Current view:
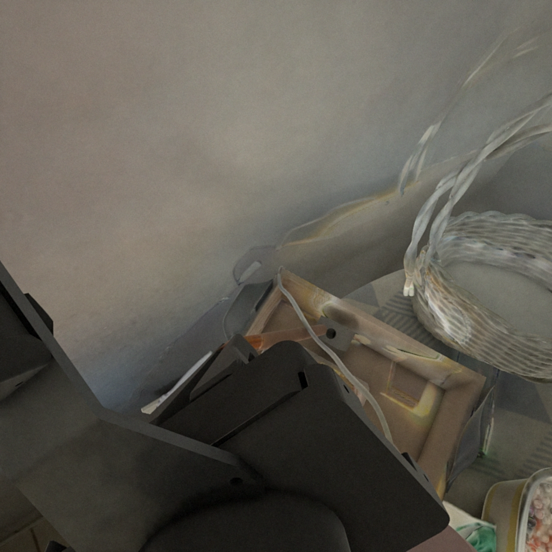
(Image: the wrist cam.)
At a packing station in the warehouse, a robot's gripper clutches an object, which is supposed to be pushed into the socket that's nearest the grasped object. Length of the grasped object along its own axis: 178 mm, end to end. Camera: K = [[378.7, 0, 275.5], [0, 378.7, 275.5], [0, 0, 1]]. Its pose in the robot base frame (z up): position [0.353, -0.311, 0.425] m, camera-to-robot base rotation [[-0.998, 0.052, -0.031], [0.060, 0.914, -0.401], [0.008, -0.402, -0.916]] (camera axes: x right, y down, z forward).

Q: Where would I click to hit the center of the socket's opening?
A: [330, 333]
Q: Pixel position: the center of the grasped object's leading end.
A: [322, 329]
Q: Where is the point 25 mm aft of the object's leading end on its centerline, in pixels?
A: [313, 331]
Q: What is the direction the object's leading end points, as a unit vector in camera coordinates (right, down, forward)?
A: [0.39, 0.07, 0.92]
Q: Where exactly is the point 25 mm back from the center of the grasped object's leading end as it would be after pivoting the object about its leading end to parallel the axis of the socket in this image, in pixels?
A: [310, 325]
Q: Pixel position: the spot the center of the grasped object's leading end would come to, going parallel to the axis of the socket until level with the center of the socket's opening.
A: [334, 333]
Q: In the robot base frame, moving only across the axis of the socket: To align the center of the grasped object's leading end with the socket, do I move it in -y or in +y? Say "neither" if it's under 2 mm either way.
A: neither
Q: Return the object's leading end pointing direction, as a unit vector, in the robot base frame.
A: [-0.42, -0.28, -0.87]
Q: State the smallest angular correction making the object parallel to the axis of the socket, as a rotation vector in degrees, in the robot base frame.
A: [10, 4, -6]
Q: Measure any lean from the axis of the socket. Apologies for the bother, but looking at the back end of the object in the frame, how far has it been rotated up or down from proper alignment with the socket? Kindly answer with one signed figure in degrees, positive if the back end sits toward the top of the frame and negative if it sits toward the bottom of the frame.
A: -8°
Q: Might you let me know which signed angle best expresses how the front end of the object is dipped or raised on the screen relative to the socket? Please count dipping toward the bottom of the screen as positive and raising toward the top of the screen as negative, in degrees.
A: -8°
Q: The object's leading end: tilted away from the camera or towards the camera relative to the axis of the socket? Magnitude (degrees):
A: 10 deg away
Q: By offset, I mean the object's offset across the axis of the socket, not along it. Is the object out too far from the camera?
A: No
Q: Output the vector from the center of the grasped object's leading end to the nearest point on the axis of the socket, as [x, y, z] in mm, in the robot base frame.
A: [2.9, -0.9, -1.6]
